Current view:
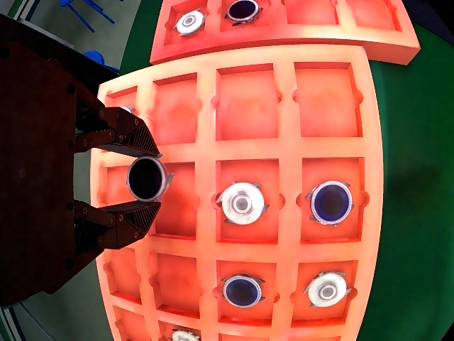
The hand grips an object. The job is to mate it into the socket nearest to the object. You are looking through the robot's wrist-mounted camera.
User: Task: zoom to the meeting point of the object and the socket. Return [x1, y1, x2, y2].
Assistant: [70, 70, 300, 300]
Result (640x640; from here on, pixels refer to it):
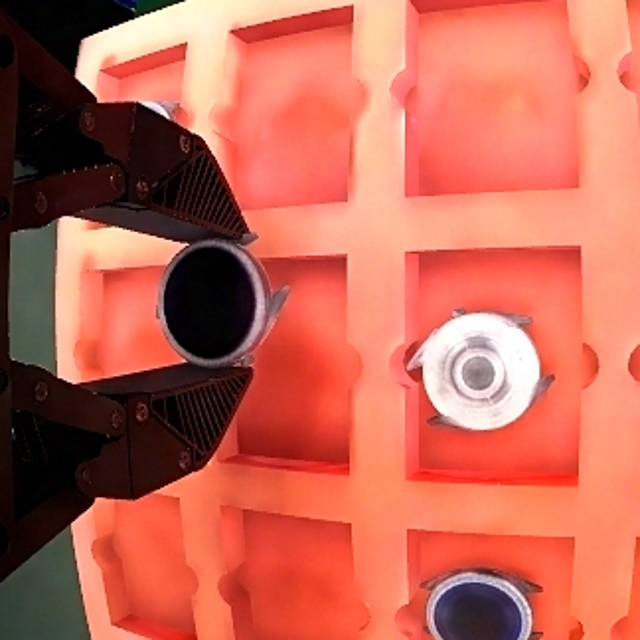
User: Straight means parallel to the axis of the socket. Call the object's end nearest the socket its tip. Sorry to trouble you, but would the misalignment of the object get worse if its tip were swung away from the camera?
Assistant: Yes
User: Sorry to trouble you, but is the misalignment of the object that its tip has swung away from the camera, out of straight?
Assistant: Yes
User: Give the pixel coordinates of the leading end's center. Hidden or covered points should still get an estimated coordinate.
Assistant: (222, 303)
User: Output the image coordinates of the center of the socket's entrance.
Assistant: (276, 365)
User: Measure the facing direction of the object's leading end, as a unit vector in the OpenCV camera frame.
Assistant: [0.16, 0.05, 0.99]
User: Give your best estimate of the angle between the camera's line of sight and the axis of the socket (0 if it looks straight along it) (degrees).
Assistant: 31°
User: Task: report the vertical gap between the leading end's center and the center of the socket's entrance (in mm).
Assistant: 29.2 mm
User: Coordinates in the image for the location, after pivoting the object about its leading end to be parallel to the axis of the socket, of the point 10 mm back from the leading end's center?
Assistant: (204, 303)
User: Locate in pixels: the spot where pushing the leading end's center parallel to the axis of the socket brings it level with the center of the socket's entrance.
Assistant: (267, 302)
